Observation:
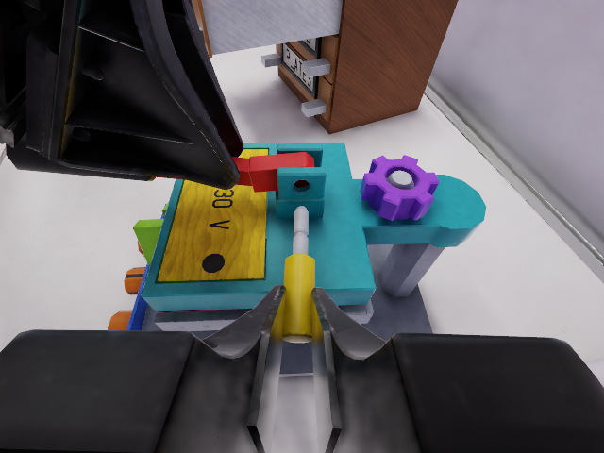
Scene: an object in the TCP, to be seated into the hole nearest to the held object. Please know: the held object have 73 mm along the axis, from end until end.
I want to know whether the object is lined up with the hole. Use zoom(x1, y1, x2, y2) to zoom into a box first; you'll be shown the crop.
zoom(240, 160, 360, 280)
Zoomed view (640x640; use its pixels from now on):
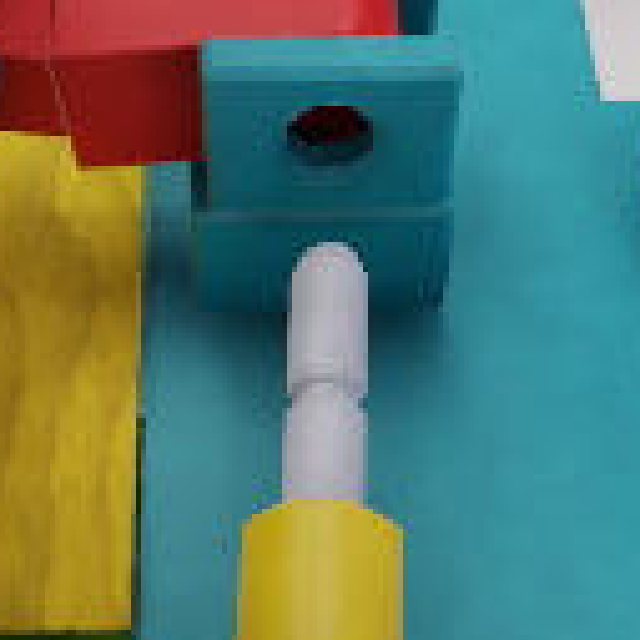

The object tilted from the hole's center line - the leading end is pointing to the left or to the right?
right

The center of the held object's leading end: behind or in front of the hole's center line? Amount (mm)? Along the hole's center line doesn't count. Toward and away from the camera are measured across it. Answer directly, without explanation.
behind, 4.6 mm

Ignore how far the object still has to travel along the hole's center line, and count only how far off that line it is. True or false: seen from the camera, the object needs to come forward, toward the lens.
True

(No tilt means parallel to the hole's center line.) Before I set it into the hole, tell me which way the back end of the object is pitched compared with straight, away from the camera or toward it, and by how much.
Away from the camera by 3°

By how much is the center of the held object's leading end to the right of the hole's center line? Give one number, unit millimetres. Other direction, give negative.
-0.6

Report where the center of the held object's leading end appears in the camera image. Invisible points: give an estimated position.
(330, 255)

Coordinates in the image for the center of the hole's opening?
(330, 145)

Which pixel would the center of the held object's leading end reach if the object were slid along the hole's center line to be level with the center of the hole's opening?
(326, 173)

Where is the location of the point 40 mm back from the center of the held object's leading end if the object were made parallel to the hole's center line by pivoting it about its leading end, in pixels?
(344, 582)
